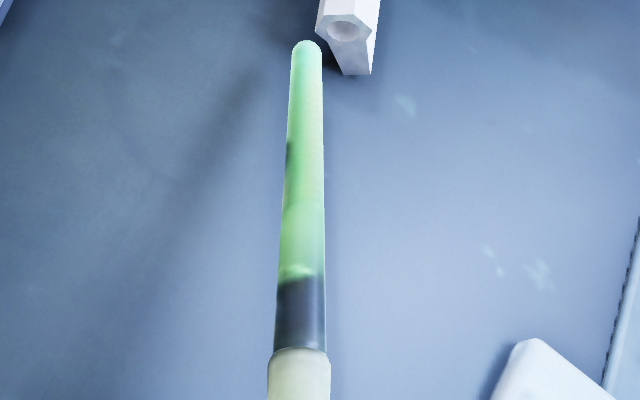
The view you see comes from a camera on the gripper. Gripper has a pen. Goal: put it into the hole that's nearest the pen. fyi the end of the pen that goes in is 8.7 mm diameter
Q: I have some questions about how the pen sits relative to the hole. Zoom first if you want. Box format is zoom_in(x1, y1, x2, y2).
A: zoom_in(190, 0, 380, 190)
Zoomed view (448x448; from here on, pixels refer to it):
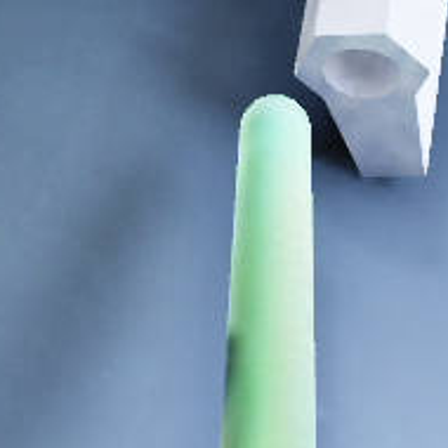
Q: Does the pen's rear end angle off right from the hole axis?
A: yes
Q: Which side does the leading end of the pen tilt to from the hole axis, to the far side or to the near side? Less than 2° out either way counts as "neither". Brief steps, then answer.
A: If it were straight, the pen would be seen about 55° from end-on
It's seen about 38° from end-on
Its rear end leans 55 - 38 = 17° to the near side, so its leading end points to the far side
Answer: far side
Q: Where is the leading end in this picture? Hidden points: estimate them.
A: [275, 115]
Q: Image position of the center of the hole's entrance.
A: [362, 74]
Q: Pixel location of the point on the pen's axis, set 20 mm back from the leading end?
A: [272, 233]
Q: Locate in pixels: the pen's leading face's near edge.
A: [278, 88]
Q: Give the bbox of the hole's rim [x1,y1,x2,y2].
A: [322, 48, 401, 98]
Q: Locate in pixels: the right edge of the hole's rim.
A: [401, 80]
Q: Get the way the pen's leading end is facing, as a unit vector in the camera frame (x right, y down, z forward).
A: [0.00, -0.77, 0.64]
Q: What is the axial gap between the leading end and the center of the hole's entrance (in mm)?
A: 7.5
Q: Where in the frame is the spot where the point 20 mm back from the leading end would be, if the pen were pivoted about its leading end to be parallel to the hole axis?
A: [249, 265]
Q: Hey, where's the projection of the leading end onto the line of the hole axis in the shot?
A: [354, 127]
